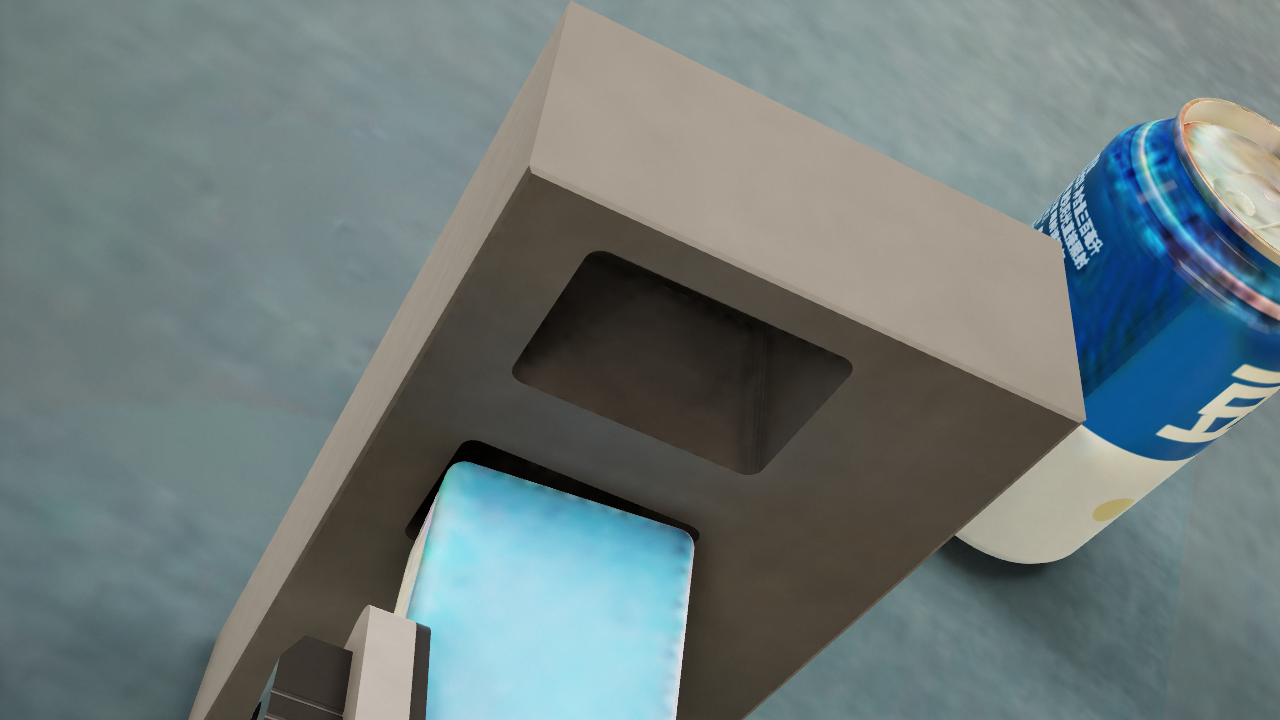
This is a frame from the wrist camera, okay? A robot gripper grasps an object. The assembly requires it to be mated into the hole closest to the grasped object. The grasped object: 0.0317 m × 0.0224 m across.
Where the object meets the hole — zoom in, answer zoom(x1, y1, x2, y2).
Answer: zoom(360, 180, 870, 690)
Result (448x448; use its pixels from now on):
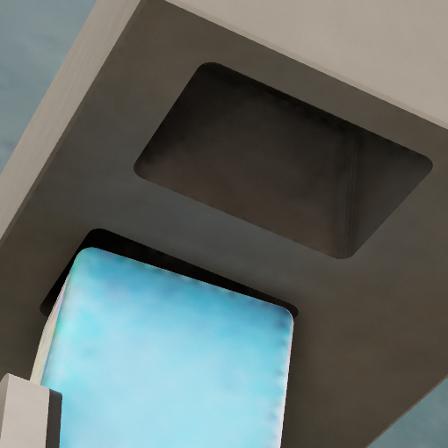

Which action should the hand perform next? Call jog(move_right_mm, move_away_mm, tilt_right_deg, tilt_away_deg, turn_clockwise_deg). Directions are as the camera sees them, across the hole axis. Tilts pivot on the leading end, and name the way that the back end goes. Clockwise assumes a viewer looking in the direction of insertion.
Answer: jog(-0.3, 0.2, 0, -2, 6)

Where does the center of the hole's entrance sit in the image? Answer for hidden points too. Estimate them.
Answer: (166, 310)

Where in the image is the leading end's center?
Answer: (167, 315)

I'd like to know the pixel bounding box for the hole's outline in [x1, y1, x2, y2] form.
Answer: [35, 224, 303, 386]

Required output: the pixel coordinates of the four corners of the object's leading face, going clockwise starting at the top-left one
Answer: (83, 238), (297, 306), (243, 384), (44, 324)

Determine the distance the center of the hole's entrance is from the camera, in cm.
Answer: 19.1 cm

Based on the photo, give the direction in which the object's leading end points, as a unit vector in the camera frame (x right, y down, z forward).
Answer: [0.11, -0.73, 0.68]

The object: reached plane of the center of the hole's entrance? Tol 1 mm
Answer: Yes

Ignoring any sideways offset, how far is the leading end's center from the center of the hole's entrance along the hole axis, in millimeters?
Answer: 0.9 mm

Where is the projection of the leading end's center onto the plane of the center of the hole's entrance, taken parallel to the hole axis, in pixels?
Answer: (168, 310)

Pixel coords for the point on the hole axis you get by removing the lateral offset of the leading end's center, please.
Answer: (166, 315)
